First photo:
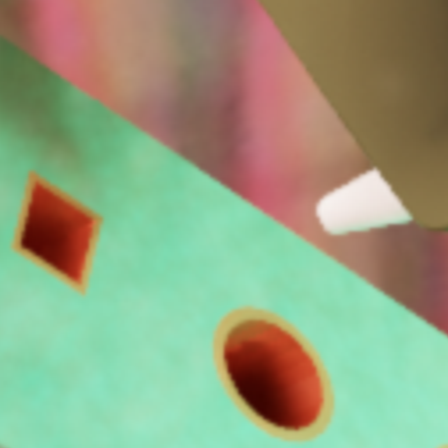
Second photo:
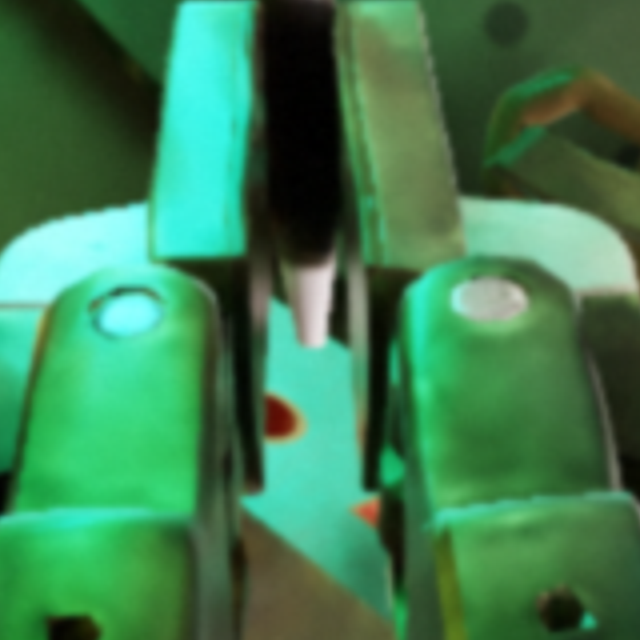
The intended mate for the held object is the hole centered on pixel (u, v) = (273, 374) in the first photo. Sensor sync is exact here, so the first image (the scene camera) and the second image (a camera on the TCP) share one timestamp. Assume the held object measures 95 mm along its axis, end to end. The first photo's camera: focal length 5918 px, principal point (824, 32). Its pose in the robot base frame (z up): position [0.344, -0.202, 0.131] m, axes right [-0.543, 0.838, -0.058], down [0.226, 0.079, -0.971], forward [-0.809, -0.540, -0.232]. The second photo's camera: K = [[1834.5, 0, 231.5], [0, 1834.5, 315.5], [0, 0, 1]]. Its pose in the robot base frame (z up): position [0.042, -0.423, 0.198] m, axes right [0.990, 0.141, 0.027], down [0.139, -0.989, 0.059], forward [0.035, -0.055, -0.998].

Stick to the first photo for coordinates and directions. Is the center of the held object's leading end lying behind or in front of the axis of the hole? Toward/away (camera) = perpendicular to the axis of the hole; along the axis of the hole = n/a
in front
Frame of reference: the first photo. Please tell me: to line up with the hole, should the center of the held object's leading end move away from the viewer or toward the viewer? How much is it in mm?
away, 3.0 mm
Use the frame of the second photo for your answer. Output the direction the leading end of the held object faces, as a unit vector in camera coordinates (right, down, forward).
[0.06, 0.91, 0.40]
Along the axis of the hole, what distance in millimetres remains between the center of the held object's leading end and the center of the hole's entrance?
12.8 mm
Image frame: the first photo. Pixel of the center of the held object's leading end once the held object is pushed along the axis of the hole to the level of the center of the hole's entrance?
(195, 283)
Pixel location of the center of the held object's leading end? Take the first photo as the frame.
(327, 217)
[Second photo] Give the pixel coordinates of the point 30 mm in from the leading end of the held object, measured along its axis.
(294, 20)
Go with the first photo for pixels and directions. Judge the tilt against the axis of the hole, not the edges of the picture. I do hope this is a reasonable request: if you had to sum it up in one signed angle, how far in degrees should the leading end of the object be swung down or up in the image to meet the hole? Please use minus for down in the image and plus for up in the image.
-6°
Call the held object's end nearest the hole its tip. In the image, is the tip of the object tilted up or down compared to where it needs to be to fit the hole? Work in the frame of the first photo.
up
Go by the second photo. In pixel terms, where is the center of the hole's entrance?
(257, 413)
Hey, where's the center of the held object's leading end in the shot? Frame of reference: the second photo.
(311, 345)
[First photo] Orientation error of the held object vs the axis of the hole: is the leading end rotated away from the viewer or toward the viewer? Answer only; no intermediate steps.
toward
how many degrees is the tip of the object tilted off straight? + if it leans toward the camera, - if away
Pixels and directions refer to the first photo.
+12°
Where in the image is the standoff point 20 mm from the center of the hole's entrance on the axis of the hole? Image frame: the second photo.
(288, 232)
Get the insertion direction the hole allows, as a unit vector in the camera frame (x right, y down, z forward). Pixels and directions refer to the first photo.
[-0.73, 0.36, 0.59]
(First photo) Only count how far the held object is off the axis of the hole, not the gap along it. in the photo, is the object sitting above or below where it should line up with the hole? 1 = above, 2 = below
1
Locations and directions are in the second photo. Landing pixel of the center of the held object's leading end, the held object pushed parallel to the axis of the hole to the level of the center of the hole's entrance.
(289, 461)
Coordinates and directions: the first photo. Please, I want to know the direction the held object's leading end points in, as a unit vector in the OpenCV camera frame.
[-0.86, 0.31, 0.41]
